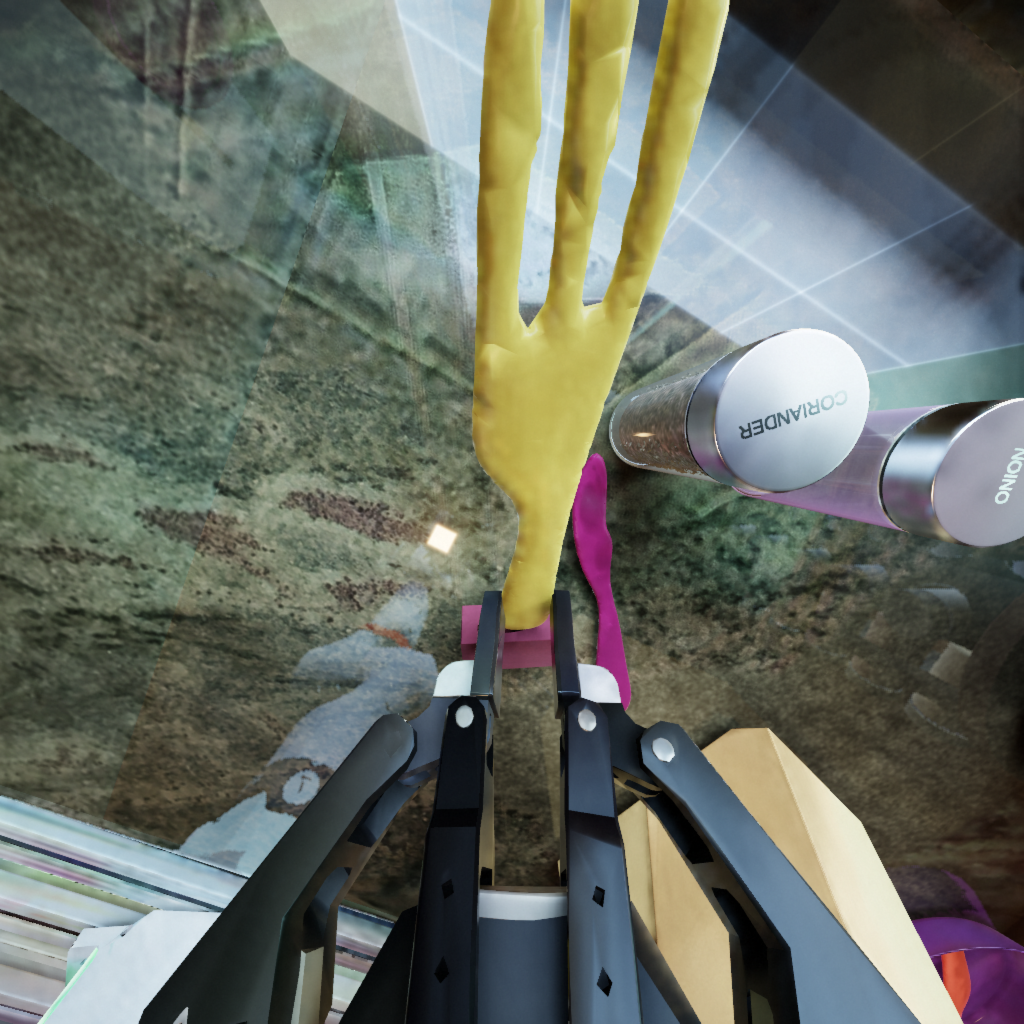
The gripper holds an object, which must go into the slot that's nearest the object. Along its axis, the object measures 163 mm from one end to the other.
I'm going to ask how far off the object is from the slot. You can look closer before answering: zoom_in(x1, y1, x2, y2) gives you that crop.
zoom_in(420, 520, 590, 690)
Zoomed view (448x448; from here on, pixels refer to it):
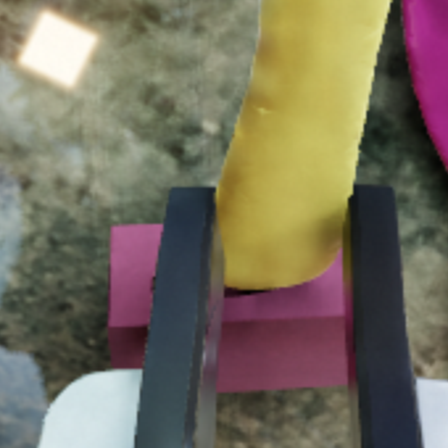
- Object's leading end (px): (265,282)
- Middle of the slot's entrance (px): (217,281)
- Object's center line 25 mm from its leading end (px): (271,233)
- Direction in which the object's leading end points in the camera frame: [-0.01, 0.60, 0.80]
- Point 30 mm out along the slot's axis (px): (223,195)
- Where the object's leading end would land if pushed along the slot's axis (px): (265,287)
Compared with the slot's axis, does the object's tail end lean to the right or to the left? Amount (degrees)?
1 deg left
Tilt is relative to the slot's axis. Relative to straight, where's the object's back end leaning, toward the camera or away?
It's leaning toward the camera.
